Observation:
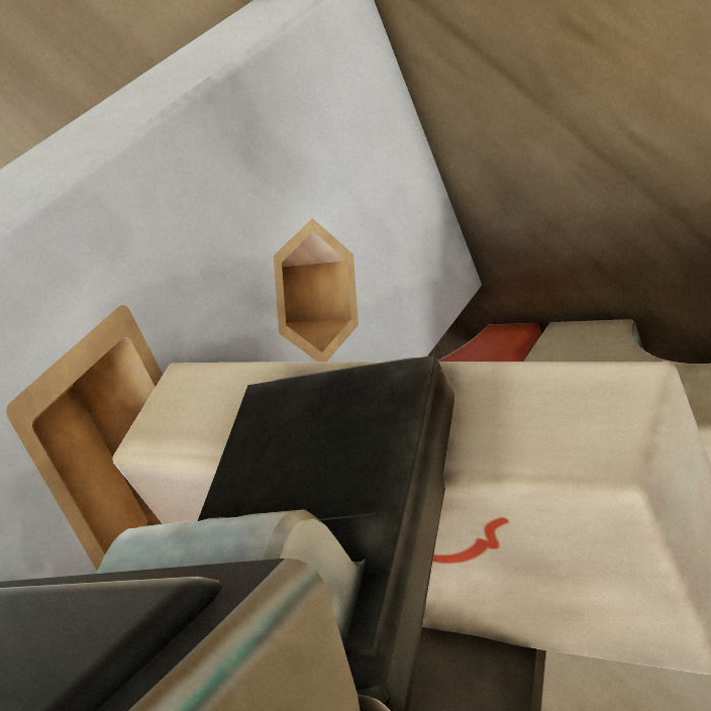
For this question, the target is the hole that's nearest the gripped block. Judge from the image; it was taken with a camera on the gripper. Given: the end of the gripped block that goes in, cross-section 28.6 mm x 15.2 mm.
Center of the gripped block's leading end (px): (196, 484)
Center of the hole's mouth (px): (138, 482)
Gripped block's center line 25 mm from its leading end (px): (371, 498)
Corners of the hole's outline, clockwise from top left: (29, 423), (127, 333), (230, 532), (148, 631)
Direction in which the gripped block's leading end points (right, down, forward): [-0.82, 0.05, 0.57]
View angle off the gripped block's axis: 50 degrees
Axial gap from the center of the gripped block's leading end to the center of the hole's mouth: 3.5 mm
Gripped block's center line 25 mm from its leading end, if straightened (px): (361, 495)

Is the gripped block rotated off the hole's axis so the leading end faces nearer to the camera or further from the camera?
Nearer

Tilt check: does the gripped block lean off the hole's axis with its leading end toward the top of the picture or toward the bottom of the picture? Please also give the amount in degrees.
0 degrees

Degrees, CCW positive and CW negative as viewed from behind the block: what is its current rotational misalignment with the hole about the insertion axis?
12°

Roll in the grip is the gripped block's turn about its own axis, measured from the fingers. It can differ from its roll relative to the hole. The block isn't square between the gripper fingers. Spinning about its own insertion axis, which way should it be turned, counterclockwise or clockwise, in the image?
clockwise

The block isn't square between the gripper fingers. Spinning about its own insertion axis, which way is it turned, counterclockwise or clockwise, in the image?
counterclockwise

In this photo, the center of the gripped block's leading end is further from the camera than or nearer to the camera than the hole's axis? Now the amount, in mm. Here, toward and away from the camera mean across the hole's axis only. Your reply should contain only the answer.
6.4 mm further

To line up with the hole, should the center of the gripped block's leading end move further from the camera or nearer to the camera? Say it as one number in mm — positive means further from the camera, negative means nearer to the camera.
-6.4
